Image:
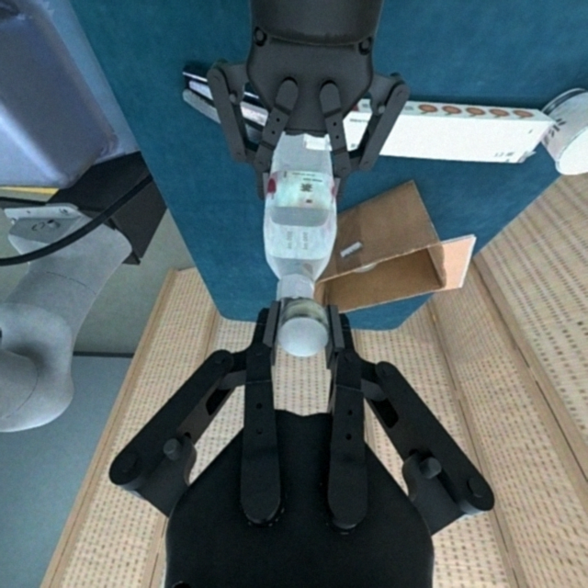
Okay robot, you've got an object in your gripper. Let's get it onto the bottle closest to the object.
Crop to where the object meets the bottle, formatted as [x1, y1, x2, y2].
[250, 260, 360, 370]
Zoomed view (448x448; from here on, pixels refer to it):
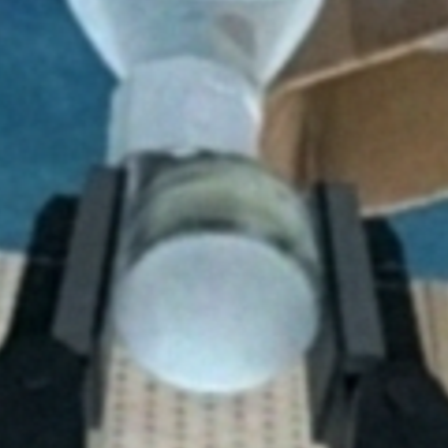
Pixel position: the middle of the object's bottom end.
(215, 237)
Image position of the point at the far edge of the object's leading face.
(213, 318)
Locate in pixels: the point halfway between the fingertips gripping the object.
(215, 238)
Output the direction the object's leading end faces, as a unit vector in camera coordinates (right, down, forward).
[0.03, -0.42, 0.91]
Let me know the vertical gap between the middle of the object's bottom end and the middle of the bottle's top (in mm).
10.2 mm
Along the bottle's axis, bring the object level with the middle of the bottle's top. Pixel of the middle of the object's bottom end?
(216, 184)
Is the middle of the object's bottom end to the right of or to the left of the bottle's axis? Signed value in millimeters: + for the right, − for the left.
5.9
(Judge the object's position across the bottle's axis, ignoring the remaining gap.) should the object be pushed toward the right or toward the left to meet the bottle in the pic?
toward the left
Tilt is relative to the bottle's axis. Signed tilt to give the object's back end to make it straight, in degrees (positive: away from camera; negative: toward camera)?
+33°
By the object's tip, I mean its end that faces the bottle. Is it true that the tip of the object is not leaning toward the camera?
Yes
